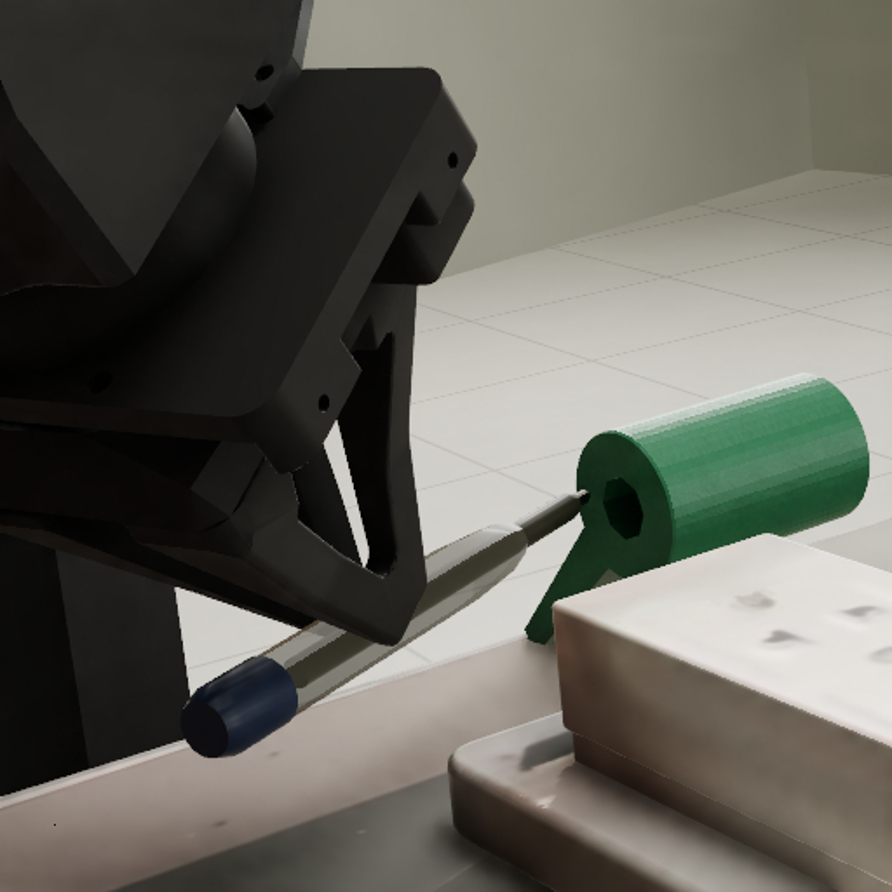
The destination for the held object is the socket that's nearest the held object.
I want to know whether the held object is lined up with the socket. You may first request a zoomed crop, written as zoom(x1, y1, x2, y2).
zoom(430, 390, 650, 610)
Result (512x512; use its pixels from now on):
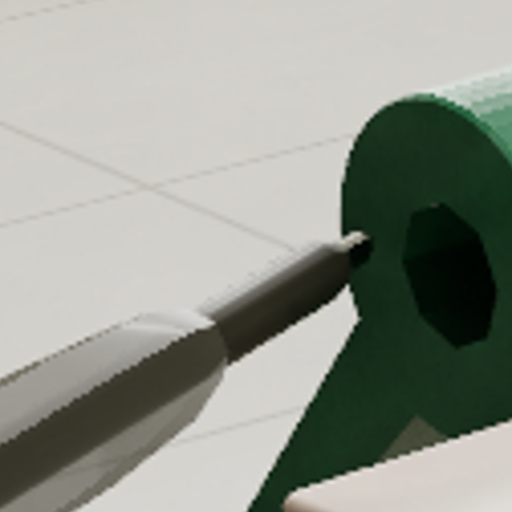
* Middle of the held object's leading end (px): (374, 237)
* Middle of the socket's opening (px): (449, 275)
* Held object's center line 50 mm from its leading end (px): (60, 429)
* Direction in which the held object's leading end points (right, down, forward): [0.55, -0.29, 0.78]
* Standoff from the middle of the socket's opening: 0.0004 m
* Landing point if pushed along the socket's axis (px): (378, 236)
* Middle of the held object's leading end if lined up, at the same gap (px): (445, 276)
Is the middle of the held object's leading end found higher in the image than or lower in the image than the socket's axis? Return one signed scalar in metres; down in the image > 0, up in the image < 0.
-0.0051
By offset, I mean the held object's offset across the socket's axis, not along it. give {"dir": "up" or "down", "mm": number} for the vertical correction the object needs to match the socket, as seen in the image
{"dir": "down", "mm": 5.1}
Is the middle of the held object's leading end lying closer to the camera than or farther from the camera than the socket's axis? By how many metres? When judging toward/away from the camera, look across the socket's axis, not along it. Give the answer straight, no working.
Farther, 0.0085 m
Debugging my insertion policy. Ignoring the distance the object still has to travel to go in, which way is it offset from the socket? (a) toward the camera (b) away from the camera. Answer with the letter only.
b
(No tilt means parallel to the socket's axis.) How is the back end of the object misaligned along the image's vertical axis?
Tilted down
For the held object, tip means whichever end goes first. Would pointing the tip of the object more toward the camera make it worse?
No
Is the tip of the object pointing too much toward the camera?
No
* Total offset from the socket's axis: 0.0099 m
